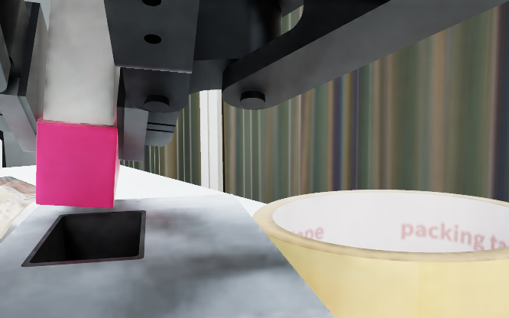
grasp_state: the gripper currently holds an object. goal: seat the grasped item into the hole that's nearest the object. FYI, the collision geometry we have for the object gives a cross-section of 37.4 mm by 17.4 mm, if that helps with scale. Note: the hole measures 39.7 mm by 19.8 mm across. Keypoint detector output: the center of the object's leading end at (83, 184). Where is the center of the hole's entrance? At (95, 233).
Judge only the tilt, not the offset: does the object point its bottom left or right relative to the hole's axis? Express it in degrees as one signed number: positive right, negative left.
-5.7

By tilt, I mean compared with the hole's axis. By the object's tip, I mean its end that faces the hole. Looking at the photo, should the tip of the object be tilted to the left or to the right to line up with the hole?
To the right.

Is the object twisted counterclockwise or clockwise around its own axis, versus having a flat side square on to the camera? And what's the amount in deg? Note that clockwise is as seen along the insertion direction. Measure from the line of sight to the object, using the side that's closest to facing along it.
5.2° clockwise

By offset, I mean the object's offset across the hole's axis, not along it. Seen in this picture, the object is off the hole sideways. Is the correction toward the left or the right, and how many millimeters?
Toward the right, 2.0 mm

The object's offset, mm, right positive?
-2.0 mm

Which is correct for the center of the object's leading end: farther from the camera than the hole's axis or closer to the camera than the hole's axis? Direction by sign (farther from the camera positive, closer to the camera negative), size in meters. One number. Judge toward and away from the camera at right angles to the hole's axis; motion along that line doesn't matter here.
+0.0265

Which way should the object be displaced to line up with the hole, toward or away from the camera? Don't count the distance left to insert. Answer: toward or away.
toward

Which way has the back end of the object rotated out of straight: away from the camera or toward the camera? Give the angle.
Toward the camera, 7.7°

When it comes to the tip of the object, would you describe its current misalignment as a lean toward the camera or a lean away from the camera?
Away

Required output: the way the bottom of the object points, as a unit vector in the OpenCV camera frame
[-0.12, 0.96, 0.26]

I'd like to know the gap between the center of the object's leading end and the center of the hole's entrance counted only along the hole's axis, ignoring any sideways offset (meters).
0.0069

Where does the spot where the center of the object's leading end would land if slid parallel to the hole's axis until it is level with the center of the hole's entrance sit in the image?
(84, 210)

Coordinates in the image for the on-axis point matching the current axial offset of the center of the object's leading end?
(93, 202)
